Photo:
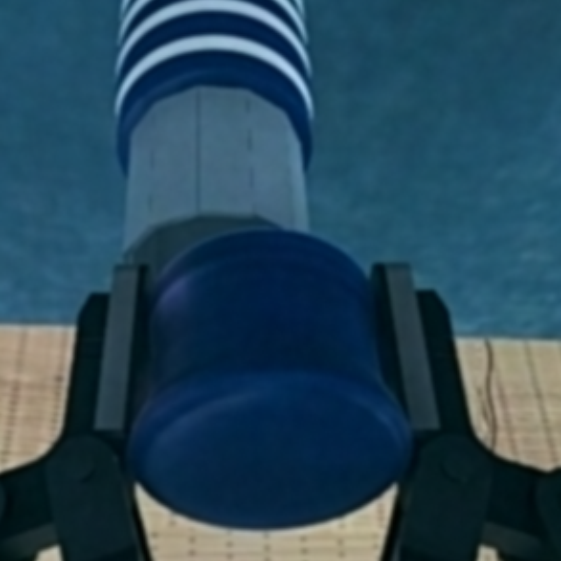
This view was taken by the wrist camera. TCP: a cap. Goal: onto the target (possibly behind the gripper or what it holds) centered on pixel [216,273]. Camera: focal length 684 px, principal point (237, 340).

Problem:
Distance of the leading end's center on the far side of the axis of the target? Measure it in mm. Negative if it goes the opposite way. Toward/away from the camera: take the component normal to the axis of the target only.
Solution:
2.3
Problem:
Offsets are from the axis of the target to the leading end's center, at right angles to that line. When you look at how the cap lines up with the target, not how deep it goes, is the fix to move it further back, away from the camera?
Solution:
No
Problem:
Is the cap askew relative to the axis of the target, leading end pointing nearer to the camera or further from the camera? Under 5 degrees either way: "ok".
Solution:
further
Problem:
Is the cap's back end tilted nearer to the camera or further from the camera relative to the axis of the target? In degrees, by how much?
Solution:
11 degrees nearer
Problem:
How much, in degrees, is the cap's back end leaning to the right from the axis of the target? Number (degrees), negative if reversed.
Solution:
0
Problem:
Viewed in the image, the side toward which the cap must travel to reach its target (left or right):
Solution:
Left
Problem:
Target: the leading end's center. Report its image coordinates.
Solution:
(260, 314)
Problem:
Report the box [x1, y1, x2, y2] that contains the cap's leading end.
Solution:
[148, 227, 372, 382]
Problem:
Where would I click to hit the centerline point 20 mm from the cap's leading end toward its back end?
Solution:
(265, 391)
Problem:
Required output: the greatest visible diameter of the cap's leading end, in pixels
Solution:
224
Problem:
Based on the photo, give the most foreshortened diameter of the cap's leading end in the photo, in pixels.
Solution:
155
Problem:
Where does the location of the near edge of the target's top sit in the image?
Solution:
(211, 209)
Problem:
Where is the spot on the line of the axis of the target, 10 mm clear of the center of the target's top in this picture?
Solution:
(217, 312)
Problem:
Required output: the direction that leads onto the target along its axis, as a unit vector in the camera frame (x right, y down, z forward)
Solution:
[-0.03, -0.87, 0.50]
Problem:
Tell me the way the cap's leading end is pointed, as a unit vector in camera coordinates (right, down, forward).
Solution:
[-0.02, -0.75, 0.66]
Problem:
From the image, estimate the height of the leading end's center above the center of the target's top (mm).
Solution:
9.5
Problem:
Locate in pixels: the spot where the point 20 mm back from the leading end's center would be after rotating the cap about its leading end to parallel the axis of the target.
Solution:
(265, 401)
